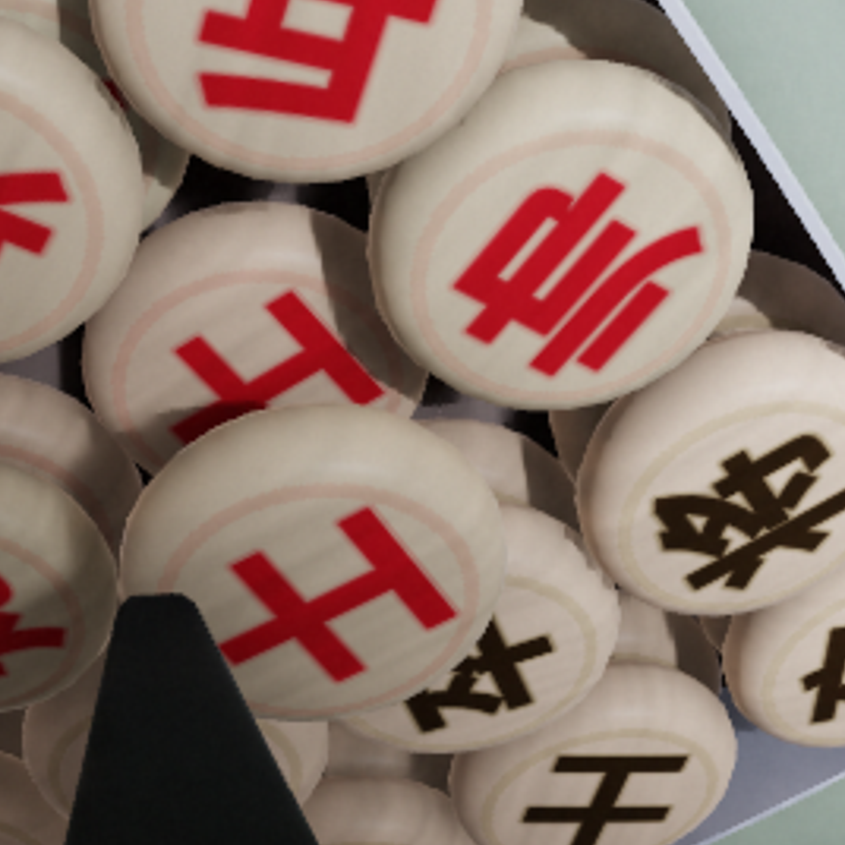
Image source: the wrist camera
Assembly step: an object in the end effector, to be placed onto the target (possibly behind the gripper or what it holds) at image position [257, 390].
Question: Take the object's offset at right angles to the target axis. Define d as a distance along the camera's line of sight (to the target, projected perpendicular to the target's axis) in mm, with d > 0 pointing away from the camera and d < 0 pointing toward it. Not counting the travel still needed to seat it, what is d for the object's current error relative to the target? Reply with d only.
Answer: 4.5
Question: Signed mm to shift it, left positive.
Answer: 3.2 mm
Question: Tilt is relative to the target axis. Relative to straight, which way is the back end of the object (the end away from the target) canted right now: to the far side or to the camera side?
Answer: Camera side
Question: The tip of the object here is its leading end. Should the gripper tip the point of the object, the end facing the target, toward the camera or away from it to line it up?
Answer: Toward the camera
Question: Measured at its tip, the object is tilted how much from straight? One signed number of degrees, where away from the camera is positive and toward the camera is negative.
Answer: +3°
